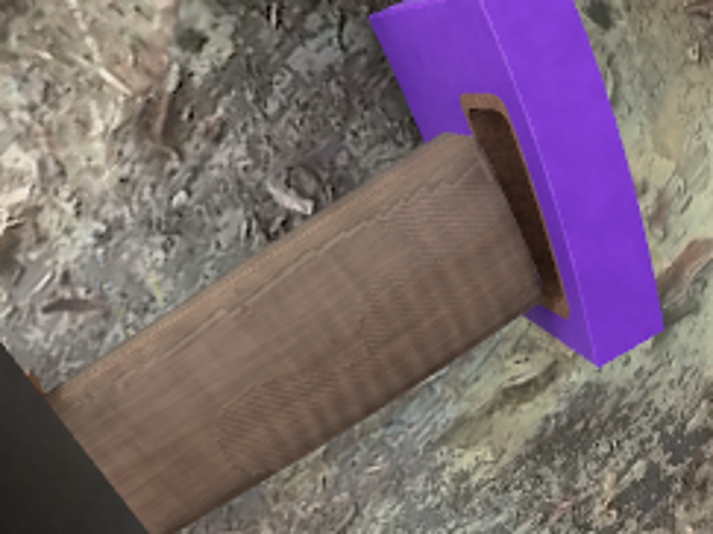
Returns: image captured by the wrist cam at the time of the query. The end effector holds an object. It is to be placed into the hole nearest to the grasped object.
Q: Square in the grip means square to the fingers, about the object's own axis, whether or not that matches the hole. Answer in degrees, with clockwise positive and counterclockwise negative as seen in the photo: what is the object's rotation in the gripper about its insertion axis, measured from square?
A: +3°
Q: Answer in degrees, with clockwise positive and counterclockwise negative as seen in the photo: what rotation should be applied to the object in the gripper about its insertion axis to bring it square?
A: -3°
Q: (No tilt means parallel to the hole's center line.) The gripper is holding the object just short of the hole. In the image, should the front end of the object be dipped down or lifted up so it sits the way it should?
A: down
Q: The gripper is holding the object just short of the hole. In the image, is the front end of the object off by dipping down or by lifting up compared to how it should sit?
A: up
